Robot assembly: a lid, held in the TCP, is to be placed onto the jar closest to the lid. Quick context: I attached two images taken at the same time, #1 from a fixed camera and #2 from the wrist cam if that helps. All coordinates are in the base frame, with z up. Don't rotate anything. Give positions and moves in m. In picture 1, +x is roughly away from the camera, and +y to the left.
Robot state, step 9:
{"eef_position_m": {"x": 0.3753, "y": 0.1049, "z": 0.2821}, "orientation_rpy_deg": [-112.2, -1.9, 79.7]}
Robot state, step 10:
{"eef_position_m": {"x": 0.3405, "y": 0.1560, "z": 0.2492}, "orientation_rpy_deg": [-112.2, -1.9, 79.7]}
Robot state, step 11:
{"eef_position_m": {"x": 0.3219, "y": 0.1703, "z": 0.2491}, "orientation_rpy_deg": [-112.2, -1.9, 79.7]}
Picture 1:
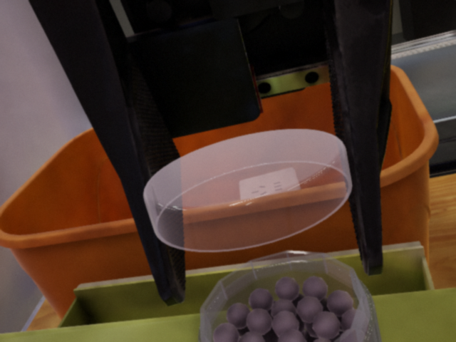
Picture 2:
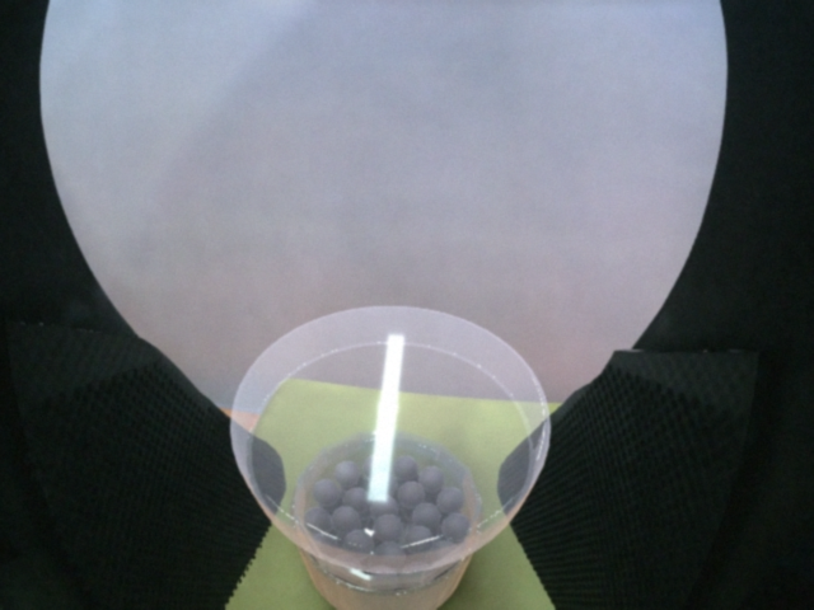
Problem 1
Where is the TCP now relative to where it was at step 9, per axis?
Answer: {"x": -0.0534, "y": 0.0654, "z": -0.0330}
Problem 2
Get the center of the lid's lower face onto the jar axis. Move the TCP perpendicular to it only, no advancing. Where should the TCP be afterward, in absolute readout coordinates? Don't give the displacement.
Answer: {"x": 0.3150, "y": 0.1712, "z": 0.2491}
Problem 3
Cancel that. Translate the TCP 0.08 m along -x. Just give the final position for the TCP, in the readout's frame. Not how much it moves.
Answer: {"x": 0.2419, "y": 0.1703, "z": 0.2491}
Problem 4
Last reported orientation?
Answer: [-112.2, -1.9, 79.7]
